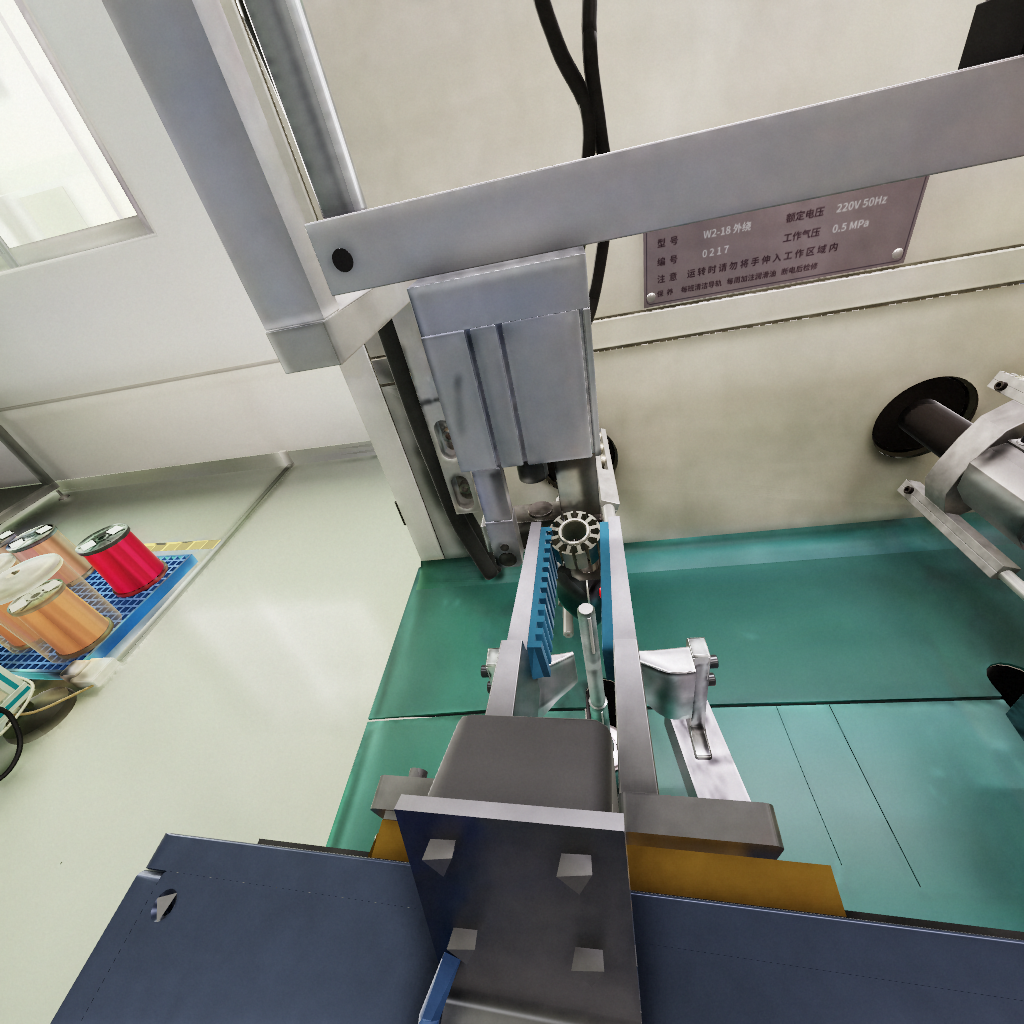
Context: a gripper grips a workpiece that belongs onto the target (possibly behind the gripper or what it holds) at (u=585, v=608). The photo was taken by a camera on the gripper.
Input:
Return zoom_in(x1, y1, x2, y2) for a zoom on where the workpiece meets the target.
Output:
zoom_in(480, 500, 650, 670)
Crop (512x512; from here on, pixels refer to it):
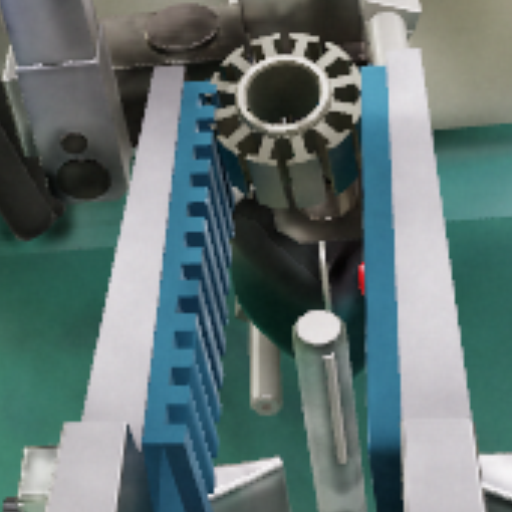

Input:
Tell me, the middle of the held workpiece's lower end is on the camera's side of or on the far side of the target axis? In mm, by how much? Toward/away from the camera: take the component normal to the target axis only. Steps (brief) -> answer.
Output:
Lower end at (294, 147), target at (318, 326)
Gap along the axis ≈ 38.7 mm
Pushed straight on, it lands at (322, 361)
Its miss has a component of 34.6 px towards the camera
Scale that way ≈ 5.86 px/mm
Offset = 34.6 / 5.86 = 5.9 mm
Answer: 5.9 mm to the camera's side

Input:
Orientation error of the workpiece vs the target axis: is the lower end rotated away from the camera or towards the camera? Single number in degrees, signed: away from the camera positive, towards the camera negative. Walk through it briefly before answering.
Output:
Lower end at (294, 147)
10 mm back along its center line: (284, 99)
If it were straight, that would be at (285, 81)
The difference has a component of 15.1 px towards the camera
At about 5.75 px/mm, that's 15.1 / 5.75 = 2.6 mm
Its tail end leans asin(2.6 / 10) = 15° that way, so its lower end points away from the camera
Answer: 15

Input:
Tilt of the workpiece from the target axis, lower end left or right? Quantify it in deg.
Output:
3° right

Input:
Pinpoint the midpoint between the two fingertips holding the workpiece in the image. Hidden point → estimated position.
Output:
(292, 116)

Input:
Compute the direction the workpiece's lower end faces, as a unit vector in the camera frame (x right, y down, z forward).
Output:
[0.23, 0.59, 0.77]

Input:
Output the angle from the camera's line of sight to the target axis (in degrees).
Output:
40

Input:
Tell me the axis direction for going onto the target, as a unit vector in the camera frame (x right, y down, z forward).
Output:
[0.18, 0.79, 0.59]

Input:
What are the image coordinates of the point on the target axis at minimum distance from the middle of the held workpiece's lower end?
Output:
(290, 114)
